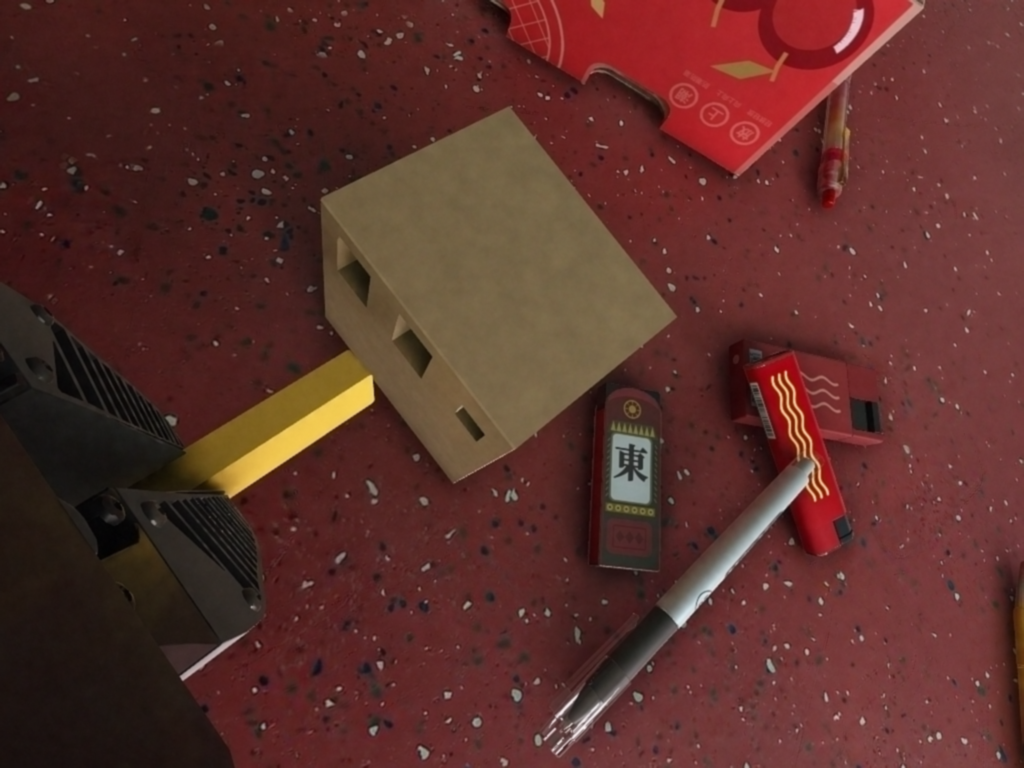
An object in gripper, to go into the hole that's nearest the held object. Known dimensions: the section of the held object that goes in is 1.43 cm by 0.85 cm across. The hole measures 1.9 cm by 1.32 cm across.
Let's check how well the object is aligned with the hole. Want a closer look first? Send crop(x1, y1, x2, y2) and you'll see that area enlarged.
crop(220, 240, 550, 570)
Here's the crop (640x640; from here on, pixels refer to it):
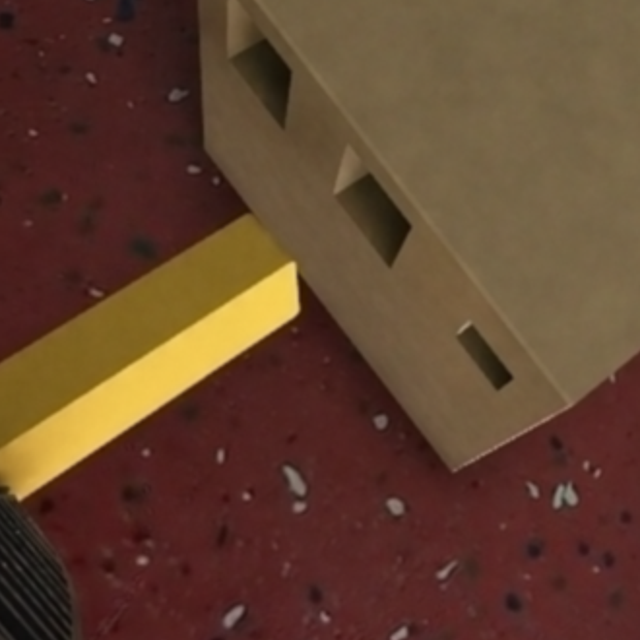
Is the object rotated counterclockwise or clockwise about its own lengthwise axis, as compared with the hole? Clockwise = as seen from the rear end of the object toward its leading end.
counterclockwise
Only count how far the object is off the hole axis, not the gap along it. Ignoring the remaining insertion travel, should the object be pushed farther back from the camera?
Yes.
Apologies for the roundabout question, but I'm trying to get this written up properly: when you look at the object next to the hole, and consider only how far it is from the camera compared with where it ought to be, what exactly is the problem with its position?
It's too close to the camera
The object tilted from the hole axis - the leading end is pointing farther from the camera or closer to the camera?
farther
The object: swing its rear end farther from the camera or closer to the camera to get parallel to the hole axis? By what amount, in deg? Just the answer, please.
3 degrees farther
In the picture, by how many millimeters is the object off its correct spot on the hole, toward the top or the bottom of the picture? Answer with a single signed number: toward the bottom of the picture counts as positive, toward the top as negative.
-1 mm
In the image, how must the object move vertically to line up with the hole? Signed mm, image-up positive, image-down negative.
-1 mm
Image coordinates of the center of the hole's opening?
(369, 209)
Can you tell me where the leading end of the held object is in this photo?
(276, 263)
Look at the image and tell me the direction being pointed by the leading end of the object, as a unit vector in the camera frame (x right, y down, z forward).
[0.72, -0.54, 0.44]
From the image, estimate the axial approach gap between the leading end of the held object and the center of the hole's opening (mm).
14
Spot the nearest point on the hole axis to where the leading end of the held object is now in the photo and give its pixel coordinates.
(277, 269)
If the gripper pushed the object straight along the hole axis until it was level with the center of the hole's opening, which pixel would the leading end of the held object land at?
(369, 203)
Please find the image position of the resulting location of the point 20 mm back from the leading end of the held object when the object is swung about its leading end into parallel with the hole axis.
(133, 357)
